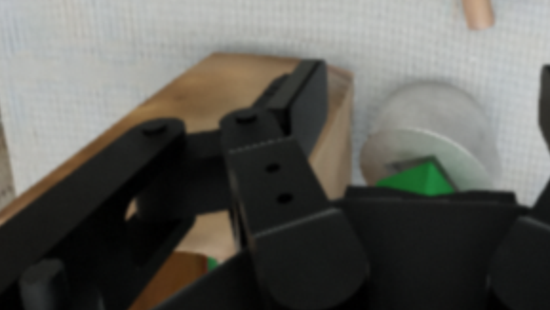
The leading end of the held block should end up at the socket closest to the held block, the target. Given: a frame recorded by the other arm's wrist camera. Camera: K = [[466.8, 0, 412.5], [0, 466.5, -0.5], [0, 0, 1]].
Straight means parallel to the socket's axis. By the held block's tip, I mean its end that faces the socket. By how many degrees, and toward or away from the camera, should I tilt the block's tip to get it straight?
5 degrees, toward the camera.
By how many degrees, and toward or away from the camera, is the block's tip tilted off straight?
5 degrees, away from the camera.
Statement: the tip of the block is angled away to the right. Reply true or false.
false
